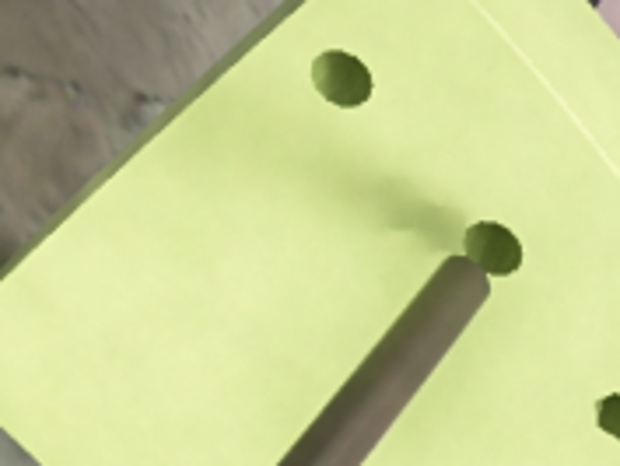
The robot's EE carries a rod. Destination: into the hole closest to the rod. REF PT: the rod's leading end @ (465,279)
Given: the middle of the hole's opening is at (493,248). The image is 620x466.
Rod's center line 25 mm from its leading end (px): (353,422)
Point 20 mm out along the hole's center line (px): (452,350)
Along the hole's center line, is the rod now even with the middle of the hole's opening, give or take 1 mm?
No
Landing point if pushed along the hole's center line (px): (475,254)
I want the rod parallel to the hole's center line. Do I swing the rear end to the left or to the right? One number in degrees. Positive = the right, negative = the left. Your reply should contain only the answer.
9
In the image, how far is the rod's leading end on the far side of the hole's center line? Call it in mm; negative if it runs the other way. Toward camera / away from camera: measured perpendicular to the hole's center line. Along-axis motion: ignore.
2
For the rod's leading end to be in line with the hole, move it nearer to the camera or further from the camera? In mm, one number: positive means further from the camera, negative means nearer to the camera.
-2
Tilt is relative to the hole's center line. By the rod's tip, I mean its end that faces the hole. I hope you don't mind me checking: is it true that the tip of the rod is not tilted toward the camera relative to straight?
No
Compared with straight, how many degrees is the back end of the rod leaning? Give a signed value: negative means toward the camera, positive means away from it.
+8°
